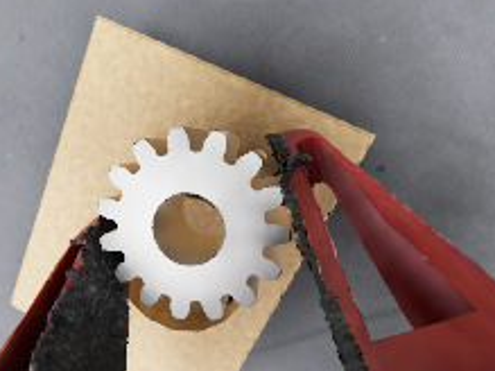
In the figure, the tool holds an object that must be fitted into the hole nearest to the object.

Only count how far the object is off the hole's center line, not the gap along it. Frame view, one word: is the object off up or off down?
up

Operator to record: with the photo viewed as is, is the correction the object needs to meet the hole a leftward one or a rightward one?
Leftward

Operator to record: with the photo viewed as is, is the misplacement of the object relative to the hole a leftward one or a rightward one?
Rightward
